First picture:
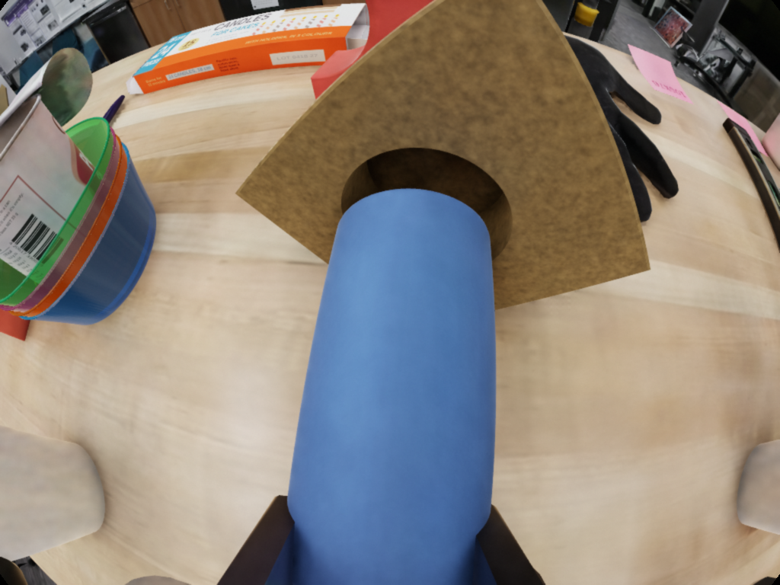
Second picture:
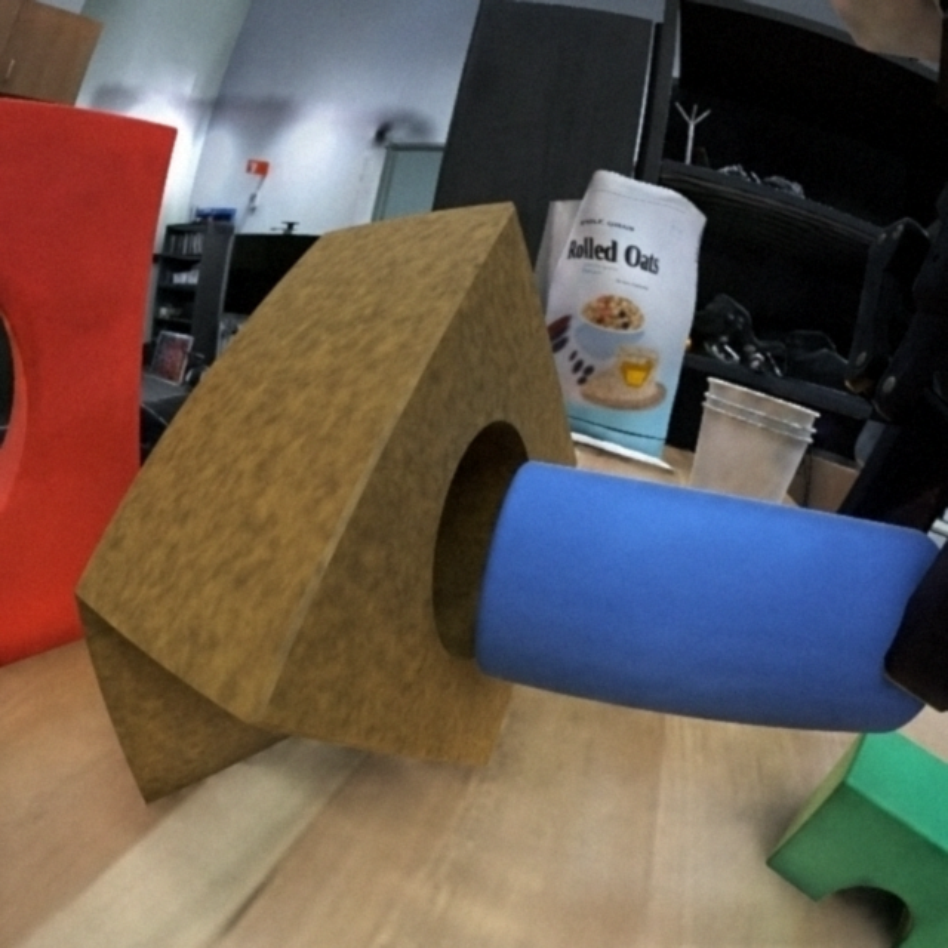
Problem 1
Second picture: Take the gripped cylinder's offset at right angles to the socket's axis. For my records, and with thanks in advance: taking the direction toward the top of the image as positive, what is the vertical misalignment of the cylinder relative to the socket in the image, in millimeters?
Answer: -4.0 mm
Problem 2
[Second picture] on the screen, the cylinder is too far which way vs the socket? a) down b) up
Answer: a
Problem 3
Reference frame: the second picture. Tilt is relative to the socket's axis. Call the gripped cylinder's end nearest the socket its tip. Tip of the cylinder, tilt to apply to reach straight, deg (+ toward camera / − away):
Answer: -9°
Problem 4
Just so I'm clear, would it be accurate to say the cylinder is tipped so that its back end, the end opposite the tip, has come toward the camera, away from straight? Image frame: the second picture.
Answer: No
